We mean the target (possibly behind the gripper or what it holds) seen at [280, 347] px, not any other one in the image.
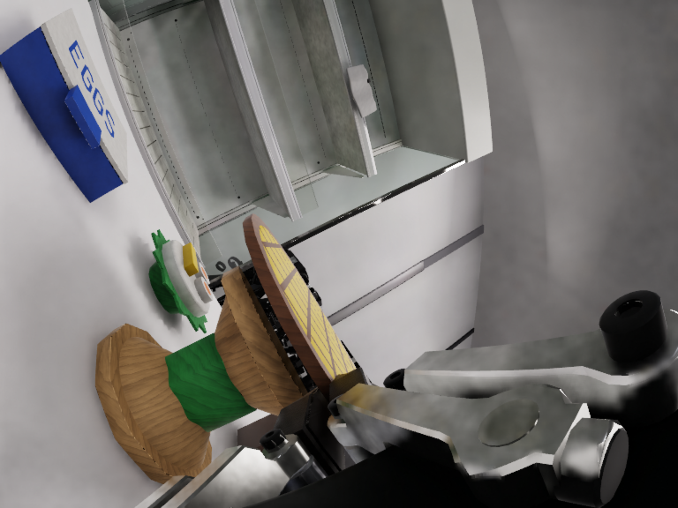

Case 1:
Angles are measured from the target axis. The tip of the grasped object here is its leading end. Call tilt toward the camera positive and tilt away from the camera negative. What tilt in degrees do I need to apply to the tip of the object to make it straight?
+11°
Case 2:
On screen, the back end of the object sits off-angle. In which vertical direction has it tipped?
Up
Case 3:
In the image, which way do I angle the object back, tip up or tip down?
Tip up
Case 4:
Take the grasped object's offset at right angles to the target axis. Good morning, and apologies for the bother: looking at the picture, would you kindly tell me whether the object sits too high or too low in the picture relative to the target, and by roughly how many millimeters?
Too low, by 6 mm
